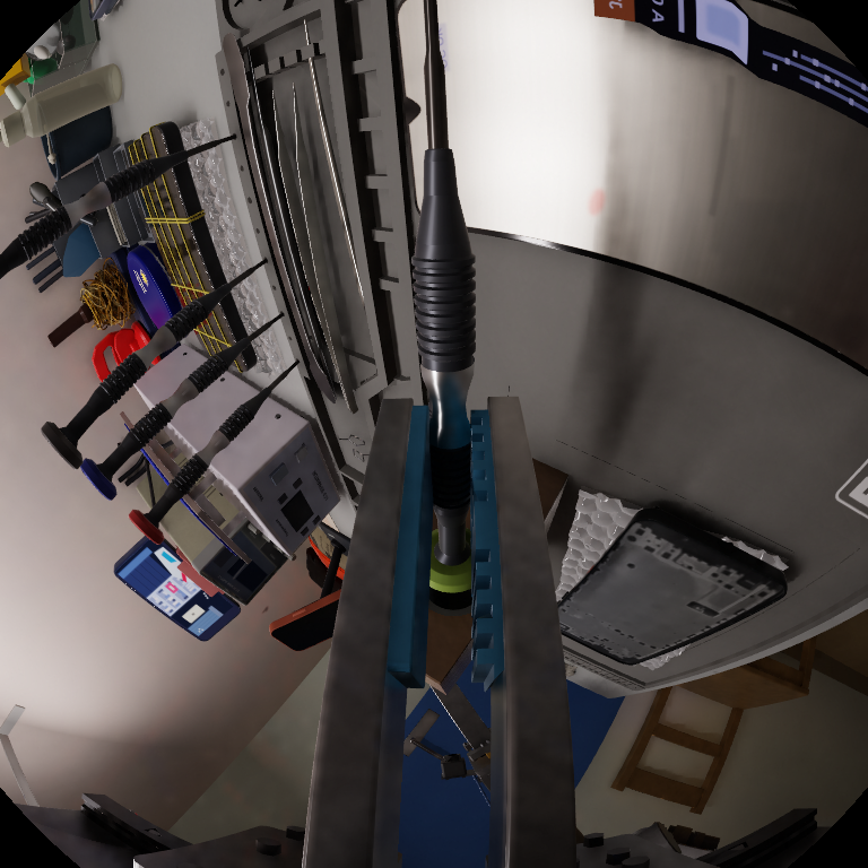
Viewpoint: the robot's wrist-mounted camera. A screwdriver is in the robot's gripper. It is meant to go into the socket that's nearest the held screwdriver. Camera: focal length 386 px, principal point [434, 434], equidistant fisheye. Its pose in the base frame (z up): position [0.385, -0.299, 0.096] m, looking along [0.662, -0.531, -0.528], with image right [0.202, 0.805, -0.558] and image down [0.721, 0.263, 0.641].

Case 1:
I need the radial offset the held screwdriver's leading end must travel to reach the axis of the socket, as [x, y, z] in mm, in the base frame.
[-0.3, -2.0, -2.9]
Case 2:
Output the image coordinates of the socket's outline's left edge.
[422, 581]
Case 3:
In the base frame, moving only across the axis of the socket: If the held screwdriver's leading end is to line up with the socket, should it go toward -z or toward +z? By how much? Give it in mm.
-z, 2.9 mm
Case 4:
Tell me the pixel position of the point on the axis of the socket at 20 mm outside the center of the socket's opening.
[452, 555]
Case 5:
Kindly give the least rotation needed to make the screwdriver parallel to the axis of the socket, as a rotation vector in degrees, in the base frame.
[2, 10, -6]
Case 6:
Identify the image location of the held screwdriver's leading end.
[452, 563]
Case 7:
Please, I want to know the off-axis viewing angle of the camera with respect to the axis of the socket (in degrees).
20 degrees
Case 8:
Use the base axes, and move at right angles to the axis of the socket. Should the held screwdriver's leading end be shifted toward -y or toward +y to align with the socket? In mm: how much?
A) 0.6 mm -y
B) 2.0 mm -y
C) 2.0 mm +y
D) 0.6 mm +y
B
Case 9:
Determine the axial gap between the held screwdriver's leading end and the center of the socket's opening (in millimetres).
23.0 mm
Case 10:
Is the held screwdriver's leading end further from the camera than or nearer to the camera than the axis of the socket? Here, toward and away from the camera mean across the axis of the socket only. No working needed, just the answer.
Nearer
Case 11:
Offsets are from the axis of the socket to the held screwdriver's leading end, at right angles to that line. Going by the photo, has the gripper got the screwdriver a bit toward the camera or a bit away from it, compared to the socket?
A bit toward the camera, 3.6 mm.
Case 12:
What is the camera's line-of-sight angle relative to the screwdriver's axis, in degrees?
34 degrees
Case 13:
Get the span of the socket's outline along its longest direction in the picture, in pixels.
63 px
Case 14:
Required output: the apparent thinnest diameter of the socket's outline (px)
58 px
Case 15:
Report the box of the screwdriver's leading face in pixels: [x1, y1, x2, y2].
[416, 534, 489, 594]
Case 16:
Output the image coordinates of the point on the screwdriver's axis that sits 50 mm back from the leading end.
[448, 403]
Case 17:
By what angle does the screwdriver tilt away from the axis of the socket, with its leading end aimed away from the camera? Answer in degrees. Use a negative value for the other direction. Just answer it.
-11
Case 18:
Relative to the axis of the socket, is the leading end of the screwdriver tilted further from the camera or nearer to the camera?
Nearer
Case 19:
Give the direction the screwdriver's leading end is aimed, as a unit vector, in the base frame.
[0.98, -0.07, 0.17]
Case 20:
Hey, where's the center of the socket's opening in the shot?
[453, 580]
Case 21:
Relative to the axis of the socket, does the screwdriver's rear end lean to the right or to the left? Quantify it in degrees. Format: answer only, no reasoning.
Right, 1 degree
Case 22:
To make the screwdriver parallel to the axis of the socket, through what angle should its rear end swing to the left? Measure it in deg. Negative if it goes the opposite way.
+1
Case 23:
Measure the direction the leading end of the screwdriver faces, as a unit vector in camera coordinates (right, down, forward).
[0.05, 0.80, 0.60]
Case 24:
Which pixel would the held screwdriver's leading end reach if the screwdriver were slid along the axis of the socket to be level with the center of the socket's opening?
[454, 590]
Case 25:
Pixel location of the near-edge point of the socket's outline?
[455, 609]
